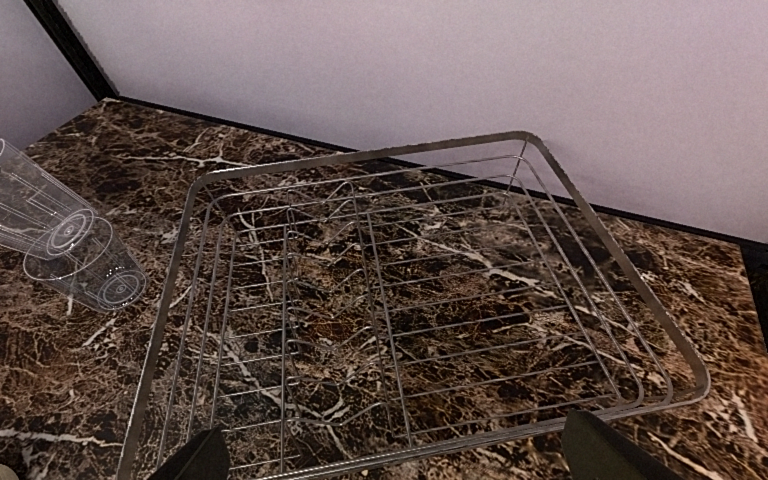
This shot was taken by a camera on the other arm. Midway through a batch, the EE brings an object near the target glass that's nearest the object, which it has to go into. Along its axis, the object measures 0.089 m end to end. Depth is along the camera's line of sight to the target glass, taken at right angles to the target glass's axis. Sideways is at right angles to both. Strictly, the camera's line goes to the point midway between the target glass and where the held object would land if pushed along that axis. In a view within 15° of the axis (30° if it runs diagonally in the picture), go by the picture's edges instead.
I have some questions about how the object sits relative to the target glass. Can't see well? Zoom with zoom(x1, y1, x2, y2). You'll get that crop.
zoom(0, 140, 210, 350)
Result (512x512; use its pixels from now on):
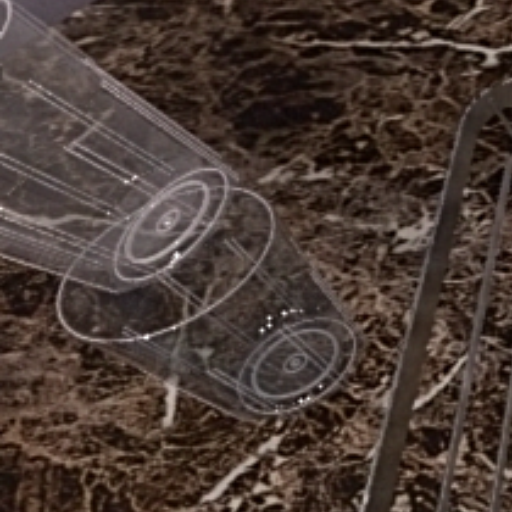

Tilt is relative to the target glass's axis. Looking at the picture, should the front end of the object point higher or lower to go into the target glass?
lower

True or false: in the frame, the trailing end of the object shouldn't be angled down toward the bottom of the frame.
True

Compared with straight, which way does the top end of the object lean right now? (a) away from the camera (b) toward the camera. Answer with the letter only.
a

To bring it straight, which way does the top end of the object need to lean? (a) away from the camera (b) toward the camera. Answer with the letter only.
b

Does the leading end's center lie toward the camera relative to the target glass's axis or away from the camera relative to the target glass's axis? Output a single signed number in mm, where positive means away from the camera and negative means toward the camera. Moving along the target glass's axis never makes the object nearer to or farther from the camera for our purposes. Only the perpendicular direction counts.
-0.7

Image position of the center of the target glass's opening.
(168, 259)

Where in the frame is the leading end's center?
(172, 223)

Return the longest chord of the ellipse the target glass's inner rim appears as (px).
230 px

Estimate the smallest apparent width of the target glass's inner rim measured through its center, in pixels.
117 px

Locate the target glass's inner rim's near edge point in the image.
(217, 301)

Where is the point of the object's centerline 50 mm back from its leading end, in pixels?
(35, 153)

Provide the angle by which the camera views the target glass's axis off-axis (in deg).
55°

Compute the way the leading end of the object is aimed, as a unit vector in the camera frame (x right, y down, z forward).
[0.31, 0.50, 0.81]

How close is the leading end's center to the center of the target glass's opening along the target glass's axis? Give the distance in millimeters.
13.3 mm

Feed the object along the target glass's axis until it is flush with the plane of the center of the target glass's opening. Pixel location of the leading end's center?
(195, 242)
